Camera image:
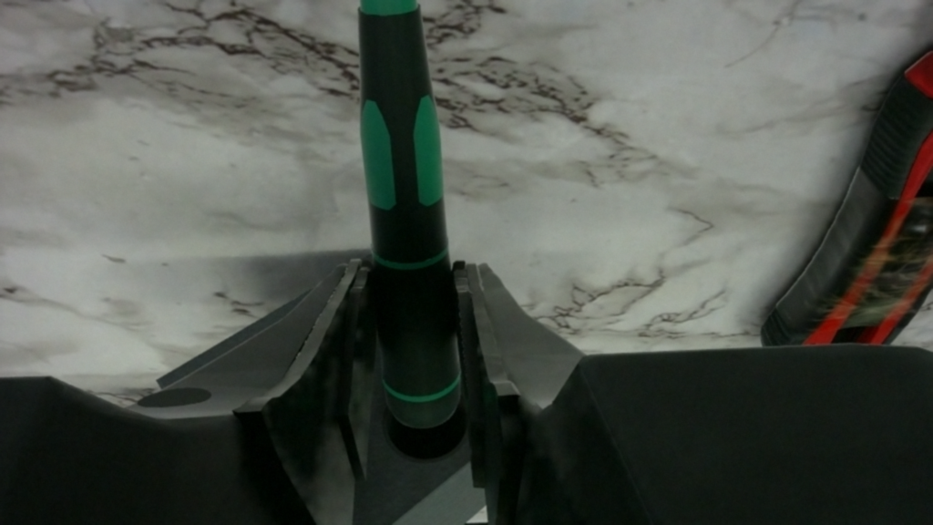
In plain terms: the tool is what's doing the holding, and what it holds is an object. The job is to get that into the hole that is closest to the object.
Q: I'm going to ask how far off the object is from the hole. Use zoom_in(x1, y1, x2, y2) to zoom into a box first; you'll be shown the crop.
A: zoom_in(280, 155, 650, 525)
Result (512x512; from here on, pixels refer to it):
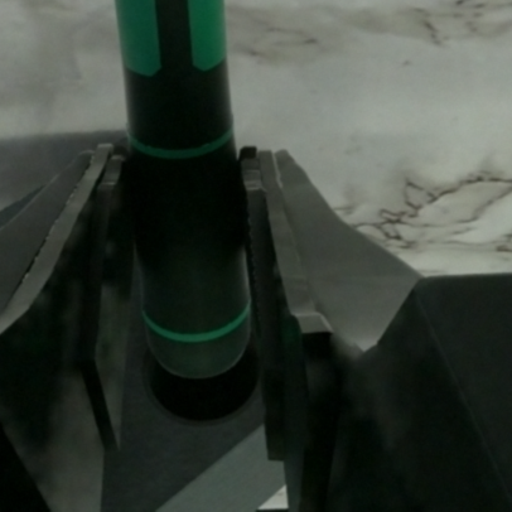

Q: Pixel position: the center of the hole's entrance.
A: (203, 367)

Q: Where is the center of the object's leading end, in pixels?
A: (200, 346)

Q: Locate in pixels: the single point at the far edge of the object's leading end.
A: (197, 313)

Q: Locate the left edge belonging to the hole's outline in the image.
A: (147, 373)

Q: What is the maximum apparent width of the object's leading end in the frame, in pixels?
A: 93 px

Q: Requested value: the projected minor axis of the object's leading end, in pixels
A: 69 px

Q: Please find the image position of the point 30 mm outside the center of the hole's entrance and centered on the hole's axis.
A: (196, 277)

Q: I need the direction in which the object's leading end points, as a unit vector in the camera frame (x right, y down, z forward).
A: [0.03, 0.82, 0.57]

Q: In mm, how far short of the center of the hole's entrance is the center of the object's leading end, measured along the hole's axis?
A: 2 mm

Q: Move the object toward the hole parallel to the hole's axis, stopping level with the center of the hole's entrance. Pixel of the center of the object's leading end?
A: (200, 352)

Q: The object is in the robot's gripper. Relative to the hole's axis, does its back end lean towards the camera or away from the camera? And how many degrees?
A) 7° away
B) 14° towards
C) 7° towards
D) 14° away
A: D

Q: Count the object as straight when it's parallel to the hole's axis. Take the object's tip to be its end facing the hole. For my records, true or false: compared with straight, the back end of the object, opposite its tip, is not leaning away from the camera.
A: False

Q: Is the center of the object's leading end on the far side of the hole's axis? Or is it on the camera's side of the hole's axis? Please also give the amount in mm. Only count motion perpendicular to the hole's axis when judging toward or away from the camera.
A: Far side, 3 mm

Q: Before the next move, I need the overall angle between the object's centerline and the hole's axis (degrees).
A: 14°
